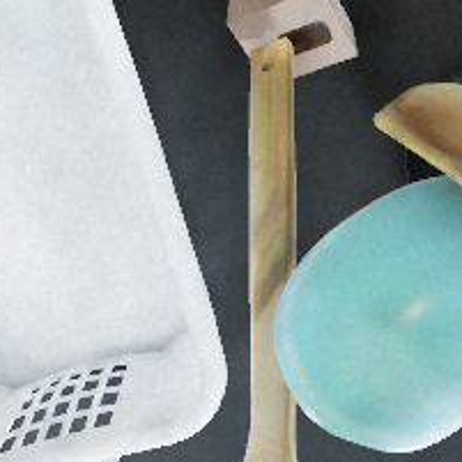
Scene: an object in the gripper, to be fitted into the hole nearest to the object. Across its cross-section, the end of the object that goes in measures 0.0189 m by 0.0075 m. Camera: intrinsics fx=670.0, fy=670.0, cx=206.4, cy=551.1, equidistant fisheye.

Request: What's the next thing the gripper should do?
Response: Tilt the object's tail end 8° closer to the camera, pivoting on its leading end. Move the object 14.7 mm right. Then push it straight in.
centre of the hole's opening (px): [304, 38]
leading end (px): [271, 47]
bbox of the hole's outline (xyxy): [277, 21, 332, 56]
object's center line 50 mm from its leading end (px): [271, 116]
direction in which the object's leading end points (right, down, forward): [0.06, -0.98, 0.20]
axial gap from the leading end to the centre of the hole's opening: 6.6 mm
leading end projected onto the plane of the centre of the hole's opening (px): [271, 40]
